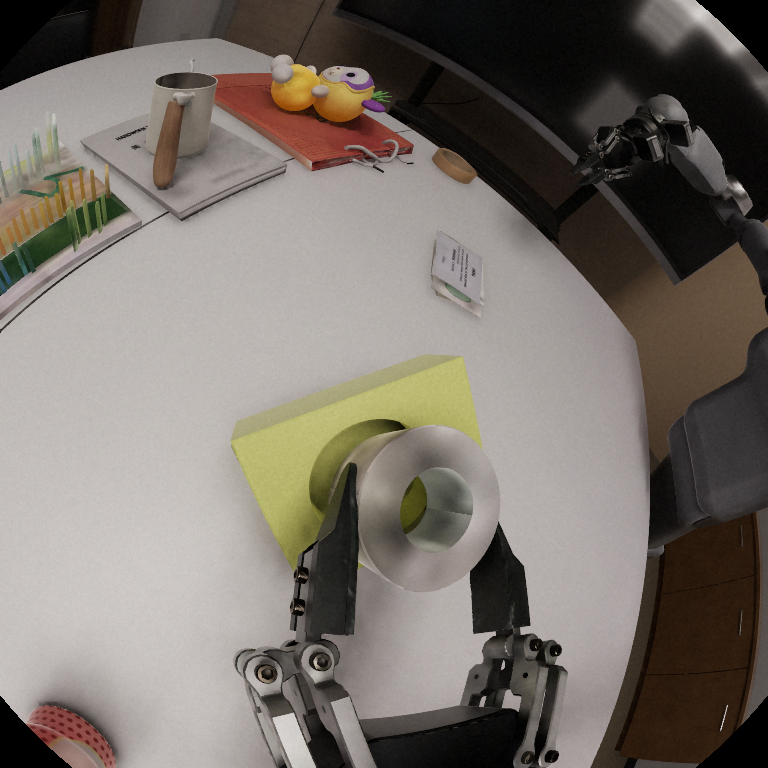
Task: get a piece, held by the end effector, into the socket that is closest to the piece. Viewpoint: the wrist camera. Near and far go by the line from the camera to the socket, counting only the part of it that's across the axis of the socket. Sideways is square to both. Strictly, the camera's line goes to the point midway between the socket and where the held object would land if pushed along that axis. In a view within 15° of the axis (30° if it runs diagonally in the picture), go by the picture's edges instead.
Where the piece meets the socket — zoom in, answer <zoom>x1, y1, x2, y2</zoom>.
<zoom>230, 360, 490, 620</zoom>
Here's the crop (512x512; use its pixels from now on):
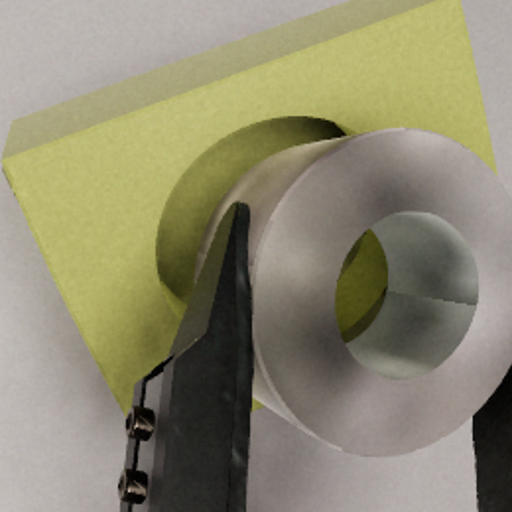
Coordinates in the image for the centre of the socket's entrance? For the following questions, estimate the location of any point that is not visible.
(287, 244)
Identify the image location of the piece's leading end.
(328, 280)
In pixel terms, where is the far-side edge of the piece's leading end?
(412, 357)
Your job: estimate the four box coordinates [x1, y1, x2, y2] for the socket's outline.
[156, 116, 404, 358]
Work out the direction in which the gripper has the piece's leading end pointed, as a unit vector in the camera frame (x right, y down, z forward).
[-0.44, 0.21, 0.88]
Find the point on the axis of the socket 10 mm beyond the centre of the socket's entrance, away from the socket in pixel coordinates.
(302, 260)
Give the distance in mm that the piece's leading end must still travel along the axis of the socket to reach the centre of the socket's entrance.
15.4 mm
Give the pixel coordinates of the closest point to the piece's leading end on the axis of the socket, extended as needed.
(311, 269)
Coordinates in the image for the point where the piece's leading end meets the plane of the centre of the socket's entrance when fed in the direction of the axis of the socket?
(303, 254)
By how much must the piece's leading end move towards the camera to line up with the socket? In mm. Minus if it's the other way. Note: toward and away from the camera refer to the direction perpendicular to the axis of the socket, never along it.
+5.2
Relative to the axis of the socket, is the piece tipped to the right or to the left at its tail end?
Right
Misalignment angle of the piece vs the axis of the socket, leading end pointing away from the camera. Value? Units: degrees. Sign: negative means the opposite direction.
+10
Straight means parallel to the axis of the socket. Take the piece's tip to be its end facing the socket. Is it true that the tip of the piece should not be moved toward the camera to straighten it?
No
